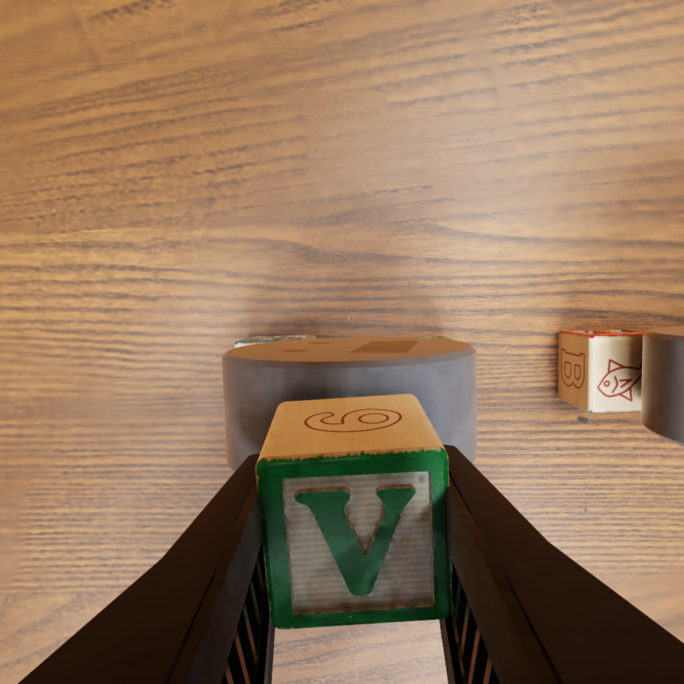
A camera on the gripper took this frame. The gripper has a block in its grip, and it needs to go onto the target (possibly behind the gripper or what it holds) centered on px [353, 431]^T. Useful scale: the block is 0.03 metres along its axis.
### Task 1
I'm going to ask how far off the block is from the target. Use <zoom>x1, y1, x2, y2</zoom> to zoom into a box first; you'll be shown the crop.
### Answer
<zoom>220, 310, 490, 580</zoom>
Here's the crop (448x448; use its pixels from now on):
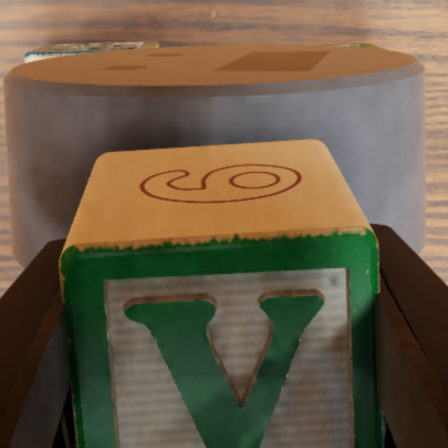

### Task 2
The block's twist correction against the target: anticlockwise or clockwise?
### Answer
The twist correction is clockwise.

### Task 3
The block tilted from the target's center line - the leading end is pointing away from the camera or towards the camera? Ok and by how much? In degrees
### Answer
Towards, 5.4 degrees

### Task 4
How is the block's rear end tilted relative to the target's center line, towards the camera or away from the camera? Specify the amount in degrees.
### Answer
Away, 5.4 degrees

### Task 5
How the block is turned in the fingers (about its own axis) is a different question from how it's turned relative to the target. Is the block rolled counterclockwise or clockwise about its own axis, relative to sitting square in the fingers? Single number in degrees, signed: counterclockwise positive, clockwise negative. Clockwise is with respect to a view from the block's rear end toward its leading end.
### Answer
0.9

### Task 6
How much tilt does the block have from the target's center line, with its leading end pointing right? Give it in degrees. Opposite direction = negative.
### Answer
0.0

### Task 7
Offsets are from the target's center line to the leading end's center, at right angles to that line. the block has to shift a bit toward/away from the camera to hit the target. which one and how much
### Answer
toward, 3.7 mm

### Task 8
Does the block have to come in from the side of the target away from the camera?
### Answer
Yes

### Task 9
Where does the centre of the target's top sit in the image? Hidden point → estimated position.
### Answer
(221, 202)

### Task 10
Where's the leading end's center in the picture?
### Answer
(217, 253)

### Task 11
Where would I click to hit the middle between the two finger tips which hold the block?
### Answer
(219, 274)

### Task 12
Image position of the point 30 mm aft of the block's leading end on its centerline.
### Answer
(227, 387)

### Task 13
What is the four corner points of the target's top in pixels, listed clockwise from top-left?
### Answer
(155, 91), (279, 87), (284, 310), (163, 314)

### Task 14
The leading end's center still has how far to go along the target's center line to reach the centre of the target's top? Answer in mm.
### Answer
10.9 mm

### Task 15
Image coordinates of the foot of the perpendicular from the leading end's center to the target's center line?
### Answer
(223, 224)

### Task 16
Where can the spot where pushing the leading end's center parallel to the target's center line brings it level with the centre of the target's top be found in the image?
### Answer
(215, 228)
